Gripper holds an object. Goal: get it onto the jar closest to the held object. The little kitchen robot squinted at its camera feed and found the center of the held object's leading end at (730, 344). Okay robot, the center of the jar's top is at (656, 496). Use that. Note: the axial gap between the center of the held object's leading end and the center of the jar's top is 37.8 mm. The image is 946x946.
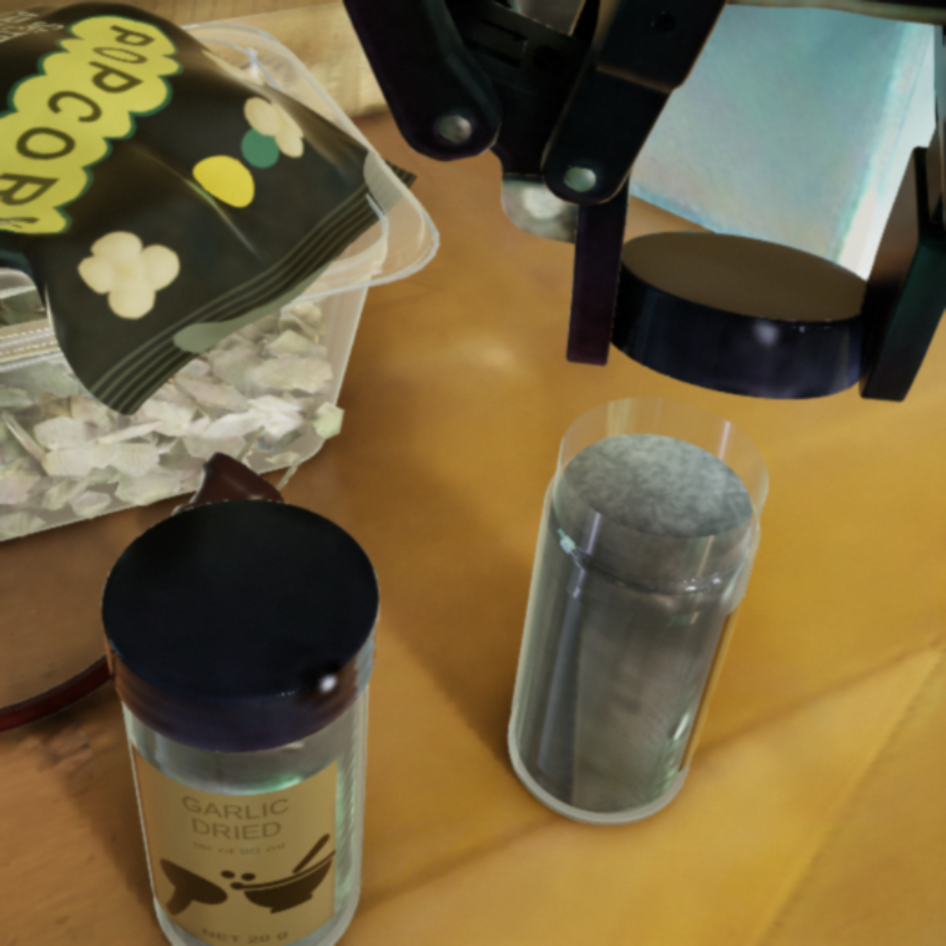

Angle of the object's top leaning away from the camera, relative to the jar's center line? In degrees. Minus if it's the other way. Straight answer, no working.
15
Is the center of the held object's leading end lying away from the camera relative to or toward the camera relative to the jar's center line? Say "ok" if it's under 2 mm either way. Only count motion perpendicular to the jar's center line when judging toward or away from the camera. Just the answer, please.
ok
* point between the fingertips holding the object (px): (731, 344)
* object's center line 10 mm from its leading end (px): (743, 289)
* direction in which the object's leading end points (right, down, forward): [-0.12, 0.88, 0.46]
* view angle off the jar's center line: 48°
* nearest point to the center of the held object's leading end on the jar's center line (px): (693, 336)
